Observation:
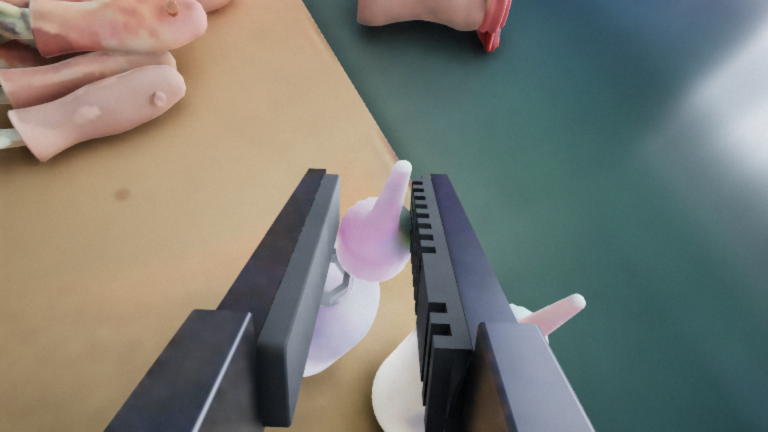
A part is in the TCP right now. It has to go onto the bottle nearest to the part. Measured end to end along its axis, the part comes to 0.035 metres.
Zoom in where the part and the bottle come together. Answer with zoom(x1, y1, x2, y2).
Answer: zoom(270, 110, 500, 340)
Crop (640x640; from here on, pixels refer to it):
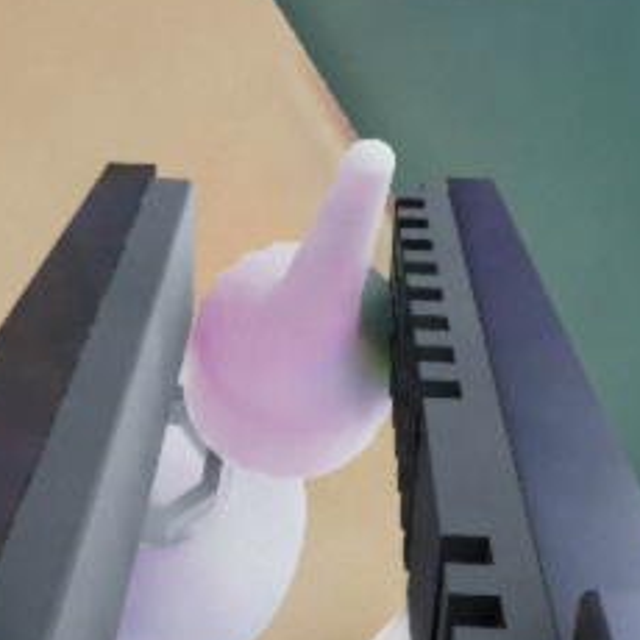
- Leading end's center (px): (283, 385)
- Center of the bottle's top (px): (149, 448)
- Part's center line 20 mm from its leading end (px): (322, 272)
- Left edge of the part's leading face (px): (181, 363)
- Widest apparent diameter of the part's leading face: 204 px
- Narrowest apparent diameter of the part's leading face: 188 px
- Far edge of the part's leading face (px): (300, 295)
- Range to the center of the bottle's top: 10.6 cm
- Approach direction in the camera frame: [-0.14, 0.43, 0.89]
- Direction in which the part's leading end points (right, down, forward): [-0.16, 0.44, 0.88]
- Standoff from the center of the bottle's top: 4.1 mm
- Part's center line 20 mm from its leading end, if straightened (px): (319, 276)
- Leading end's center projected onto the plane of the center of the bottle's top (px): (277, 403)
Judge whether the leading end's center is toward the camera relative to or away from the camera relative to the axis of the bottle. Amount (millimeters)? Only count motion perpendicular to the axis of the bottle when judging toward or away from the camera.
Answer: 6.1 mm away
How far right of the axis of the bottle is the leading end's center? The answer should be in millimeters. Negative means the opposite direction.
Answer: +9.5
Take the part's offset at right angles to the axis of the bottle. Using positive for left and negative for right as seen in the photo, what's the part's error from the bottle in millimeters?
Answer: -9.5 mm
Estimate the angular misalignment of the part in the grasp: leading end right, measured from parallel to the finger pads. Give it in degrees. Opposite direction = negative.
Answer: -8
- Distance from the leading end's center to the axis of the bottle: 11.3 mm
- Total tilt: 1°
